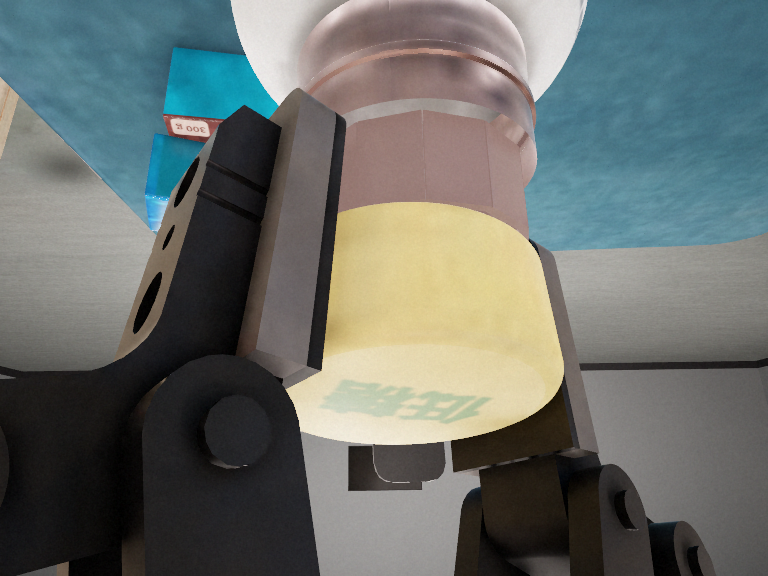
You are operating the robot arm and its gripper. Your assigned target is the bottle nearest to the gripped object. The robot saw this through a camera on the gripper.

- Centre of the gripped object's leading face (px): (401, 294)
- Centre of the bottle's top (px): (416, 253)
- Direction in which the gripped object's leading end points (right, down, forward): [-0.02, -0.84, 0.55]
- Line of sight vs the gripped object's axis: 57.7 degrees
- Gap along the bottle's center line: 7 mm
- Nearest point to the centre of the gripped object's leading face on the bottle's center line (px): (418, 297)
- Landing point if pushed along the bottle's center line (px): (400, 248)
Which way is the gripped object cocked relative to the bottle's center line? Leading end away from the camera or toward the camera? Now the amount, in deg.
Away, 14.4 degrees
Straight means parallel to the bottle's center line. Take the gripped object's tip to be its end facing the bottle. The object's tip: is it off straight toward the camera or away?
Away, by 14.4°.
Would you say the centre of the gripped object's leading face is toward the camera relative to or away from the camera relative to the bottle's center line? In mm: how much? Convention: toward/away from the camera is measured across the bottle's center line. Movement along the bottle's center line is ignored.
Toward, 2 mm
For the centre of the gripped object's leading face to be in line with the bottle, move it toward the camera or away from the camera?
Away
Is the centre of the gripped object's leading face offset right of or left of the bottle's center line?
Left
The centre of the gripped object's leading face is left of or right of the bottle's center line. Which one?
Left
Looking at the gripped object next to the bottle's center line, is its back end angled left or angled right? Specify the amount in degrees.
Right, 1.4 degrees
